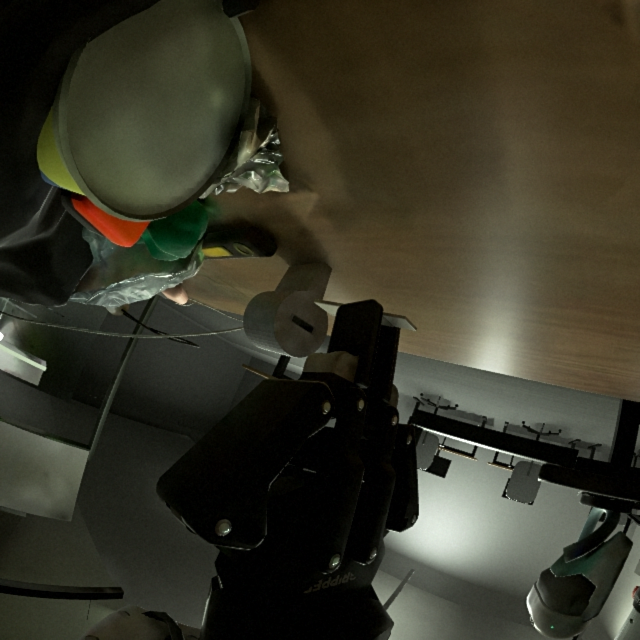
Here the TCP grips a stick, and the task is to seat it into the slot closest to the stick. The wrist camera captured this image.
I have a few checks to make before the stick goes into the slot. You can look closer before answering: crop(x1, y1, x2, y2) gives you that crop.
crop(240, 210, 400, 370)
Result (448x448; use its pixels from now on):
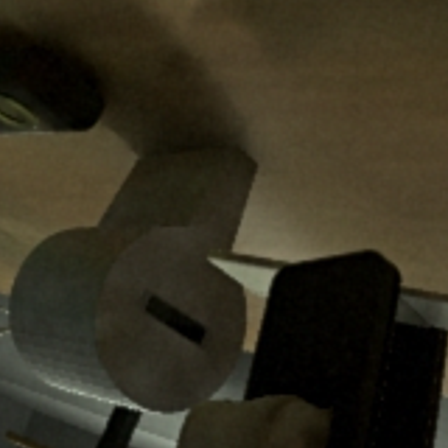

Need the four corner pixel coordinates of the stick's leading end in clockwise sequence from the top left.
(209, 247), (259, 284), (254, 294), (203, 257)

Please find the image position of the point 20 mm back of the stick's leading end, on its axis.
(307, 286)

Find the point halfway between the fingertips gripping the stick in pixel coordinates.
(364, 292)

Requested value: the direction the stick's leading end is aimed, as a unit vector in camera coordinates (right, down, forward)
[-0.65, -0.16, 0.75]

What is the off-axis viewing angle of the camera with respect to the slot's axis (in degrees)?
37

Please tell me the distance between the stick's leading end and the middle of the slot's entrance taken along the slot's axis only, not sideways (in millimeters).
25

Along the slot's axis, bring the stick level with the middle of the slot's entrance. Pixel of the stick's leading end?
(156, 268)

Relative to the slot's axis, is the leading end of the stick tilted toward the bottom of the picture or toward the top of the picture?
Up

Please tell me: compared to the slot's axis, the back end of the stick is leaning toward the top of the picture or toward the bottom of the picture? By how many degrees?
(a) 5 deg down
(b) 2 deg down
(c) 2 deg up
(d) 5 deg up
a

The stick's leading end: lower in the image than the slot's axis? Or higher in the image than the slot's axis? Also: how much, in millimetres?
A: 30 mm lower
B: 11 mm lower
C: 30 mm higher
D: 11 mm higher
D

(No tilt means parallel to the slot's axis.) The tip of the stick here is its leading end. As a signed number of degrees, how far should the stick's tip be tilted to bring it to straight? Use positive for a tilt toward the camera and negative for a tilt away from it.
-2°

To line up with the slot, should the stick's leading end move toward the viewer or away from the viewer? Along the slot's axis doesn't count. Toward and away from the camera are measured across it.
Away

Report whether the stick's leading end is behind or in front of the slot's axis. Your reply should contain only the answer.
In front

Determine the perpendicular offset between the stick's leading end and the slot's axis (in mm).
13
